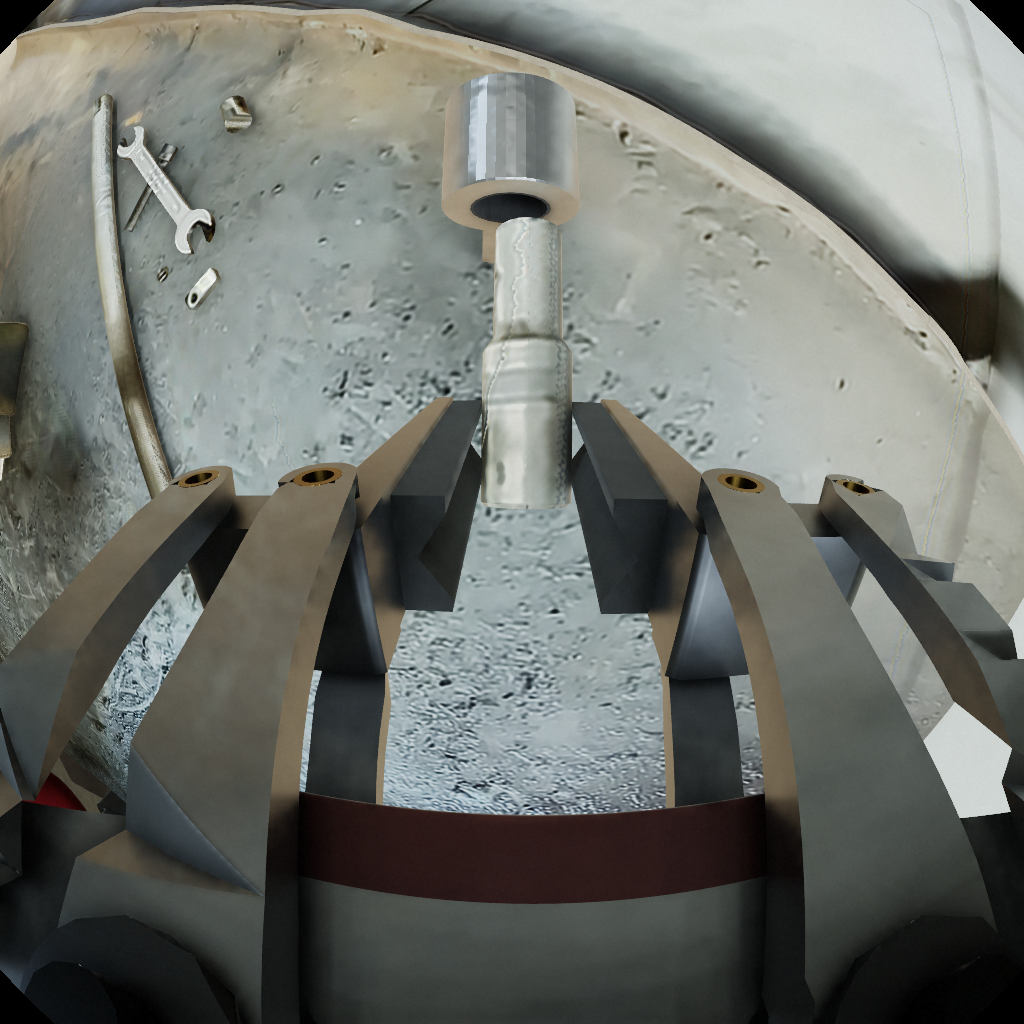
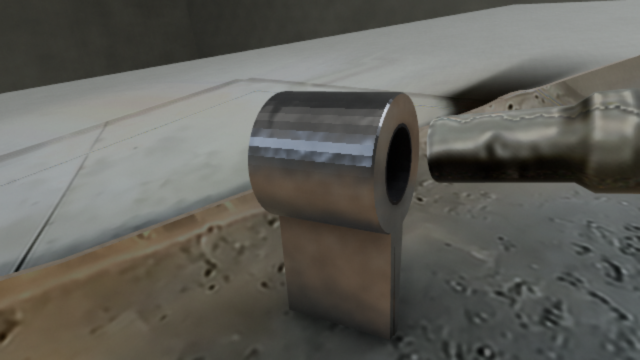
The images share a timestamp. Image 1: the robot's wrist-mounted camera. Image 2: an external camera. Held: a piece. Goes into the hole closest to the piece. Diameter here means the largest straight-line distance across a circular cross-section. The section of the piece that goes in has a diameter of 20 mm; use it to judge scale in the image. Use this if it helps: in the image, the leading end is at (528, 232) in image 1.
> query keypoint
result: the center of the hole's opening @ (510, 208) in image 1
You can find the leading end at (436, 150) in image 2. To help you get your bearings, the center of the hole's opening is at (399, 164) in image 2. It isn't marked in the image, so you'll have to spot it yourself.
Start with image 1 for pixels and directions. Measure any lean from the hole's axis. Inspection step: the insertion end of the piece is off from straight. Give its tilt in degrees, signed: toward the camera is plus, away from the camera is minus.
-7°

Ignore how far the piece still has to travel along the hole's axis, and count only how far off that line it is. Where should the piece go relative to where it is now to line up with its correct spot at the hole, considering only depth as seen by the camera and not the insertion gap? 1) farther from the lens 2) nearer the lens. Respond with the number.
1

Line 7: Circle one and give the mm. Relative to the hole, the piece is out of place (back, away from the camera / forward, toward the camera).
Forward, toward the camera, 3.1 mm

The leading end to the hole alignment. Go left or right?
left

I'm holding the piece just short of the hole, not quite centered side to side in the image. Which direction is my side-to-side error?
Rightward.

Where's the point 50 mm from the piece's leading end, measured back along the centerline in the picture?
(527, 407)

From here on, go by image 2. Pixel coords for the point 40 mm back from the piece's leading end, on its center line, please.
(616, 142)

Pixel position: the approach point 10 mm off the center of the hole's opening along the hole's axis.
(436, 167)

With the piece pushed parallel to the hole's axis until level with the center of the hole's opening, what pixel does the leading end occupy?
(404, 147)

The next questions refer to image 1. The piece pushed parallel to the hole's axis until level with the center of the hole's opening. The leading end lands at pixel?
(528, 204)

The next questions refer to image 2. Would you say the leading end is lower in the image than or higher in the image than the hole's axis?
higher

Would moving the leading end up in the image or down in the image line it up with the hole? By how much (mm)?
down, 4.7 mm
